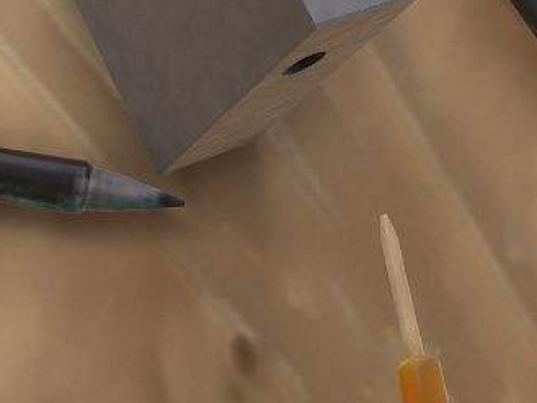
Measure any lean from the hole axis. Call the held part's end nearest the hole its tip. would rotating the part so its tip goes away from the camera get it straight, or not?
no
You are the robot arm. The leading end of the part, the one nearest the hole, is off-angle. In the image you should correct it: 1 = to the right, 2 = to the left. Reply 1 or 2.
2
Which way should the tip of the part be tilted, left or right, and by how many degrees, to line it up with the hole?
Left, 14.2 degrees
